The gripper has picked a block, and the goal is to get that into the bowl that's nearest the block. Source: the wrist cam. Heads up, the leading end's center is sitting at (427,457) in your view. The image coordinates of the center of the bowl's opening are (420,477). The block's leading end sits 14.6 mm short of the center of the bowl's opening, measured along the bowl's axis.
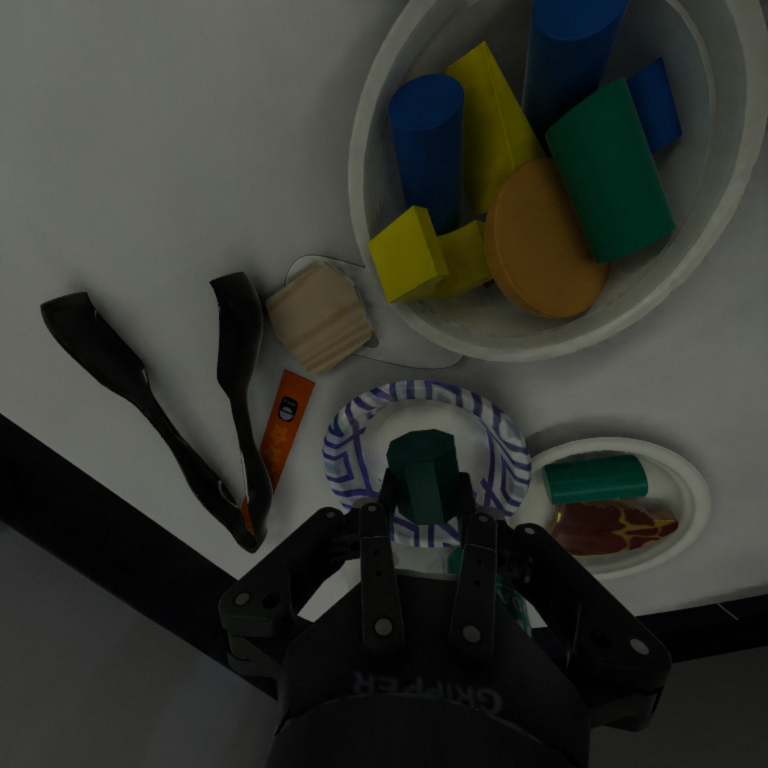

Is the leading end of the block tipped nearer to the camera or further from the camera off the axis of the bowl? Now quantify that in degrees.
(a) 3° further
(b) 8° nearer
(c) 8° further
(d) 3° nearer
c
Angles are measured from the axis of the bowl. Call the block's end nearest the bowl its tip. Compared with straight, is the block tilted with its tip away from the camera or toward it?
It's tilted with its tip away from the camera.
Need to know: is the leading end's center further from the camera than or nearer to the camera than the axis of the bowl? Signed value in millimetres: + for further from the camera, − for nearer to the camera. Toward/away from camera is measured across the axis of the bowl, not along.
-31
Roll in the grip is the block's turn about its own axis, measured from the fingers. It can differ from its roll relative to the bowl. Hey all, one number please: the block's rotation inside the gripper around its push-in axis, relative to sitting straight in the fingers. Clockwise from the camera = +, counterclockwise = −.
-11°
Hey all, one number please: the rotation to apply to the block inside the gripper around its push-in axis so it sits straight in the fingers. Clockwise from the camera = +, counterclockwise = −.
11°
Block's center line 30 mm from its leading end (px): (425,485)
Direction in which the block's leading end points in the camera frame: [0.16, -0.31, 0.94]
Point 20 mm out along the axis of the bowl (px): (418,498)
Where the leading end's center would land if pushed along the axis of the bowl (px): (428,444)
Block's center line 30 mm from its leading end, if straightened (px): (425,492)
